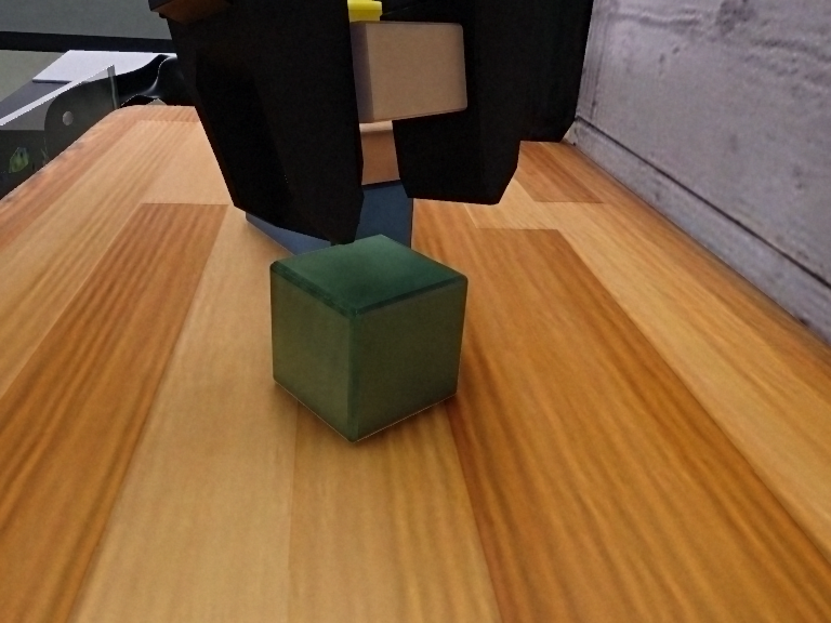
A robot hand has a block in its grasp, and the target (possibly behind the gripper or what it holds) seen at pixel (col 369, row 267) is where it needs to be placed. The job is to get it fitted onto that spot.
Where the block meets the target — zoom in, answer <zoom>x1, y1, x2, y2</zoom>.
<zoom>180, 0, 640, 460</zoom>
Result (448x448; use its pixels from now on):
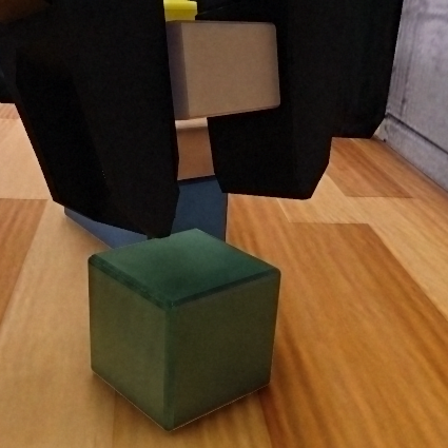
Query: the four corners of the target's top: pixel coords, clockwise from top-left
x=84, y=253, x=196, y=225, x=285, y=268, x=169, y=307
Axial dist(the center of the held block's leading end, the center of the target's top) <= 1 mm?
no
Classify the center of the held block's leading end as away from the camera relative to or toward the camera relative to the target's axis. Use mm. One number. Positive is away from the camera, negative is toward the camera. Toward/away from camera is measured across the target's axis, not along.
-2.7
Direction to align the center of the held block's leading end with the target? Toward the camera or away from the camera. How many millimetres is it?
away, 2.7 mm
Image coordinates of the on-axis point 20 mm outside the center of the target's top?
x=187, y=167
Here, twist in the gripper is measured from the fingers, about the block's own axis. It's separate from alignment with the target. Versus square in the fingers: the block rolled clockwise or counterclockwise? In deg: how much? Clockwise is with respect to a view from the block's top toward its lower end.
counterclockwise, 9°
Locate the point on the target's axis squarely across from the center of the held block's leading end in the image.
x=189, y=112
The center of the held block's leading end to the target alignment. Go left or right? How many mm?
right, 1.4 mm
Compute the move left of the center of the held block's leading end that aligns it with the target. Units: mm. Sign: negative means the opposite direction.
-1.4
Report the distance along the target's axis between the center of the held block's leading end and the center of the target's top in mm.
30.5 mm
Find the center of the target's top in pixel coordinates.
x=184, y=260
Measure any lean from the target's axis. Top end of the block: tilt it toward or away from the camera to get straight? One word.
toward
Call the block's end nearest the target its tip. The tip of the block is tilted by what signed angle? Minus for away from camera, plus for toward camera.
+9°
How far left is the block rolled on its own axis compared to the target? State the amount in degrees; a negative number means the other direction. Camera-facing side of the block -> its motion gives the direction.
-11
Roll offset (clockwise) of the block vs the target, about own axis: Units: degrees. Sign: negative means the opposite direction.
-11
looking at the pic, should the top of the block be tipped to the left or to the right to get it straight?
right
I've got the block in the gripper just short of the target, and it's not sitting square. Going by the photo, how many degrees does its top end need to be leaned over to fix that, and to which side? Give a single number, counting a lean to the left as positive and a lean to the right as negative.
-7°
